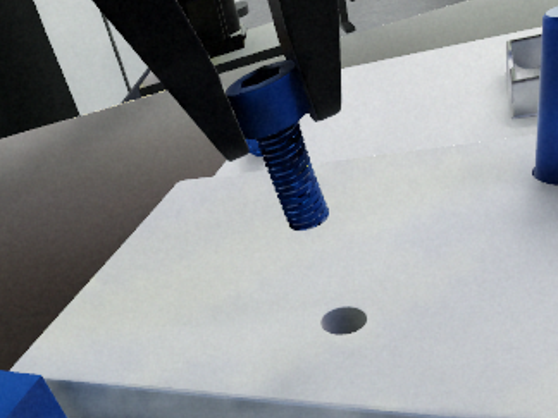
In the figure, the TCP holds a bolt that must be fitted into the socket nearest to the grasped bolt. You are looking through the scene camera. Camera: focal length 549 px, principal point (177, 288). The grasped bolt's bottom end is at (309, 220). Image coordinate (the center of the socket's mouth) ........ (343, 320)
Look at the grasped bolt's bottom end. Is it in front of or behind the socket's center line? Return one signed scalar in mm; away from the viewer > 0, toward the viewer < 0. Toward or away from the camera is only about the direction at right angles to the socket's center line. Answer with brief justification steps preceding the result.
Lower end at (309, 220), socket at (343, 320)
Gap along the axis ≈ 21.6 mm
Pushed straight in, it lands at (328, 311)
Its miss has a component of 10.8 px away from the viewer
Scale that way ≈ 2.97 px/mm
Offset = 10.8 / 2.97 = 3.6 mm
So: +3.6
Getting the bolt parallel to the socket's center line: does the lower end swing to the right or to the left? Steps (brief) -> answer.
Lower end at (309, 220)
20 mm back along its center line: (274, 122)
If it were straight, that would be at (288, 117)
The difference has a component of 14.1 px to the left
At about 6.1 px/mm, that's 14.1 / 6.1 = 2.3 mm
Its top leans asin(2.3 / 20) = 7° that way, so its lower end points to the right
So: left
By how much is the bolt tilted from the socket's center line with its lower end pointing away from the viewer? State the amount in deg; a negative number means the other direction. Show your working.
Lower end at (309, 220)
20 mm back along its center line: (274, 122)
If it were straight, that would be at (288, 117)
The difference has a component of 1.0 px toward the viewer
At about 1.78 px/mm, that's 1.0 / 1.78 = 0.6 mm
Its top leans asin(0.6 / 20) = 2° that way, so its lower end points away from the viewer
So: +2
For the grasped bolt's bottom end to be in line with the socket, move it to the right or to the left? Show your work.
Lower end at (309, 220), socket at (343, 320)
Gap along the axis ≈ 21.6 mm
Pushed straight in, it lands at (328, 311)
Its miss has a component of 13.1 px to the left
Scale that way ≈ 5.09 px/mm
Offset = 13.1 / 5.09 = 2.6 mm
So: right
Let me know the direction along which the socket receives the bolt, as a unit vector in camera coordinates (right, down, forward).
[0.30, 0.81, 0.50]
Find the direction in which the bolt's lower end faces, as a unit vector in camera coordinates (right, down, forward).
[0.41, 0.77, 0.49]
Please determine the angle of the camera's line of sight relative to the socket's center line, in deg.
52°
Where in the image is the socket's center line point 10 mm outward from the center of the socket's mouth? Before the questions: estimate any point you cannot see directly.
(335, 279)
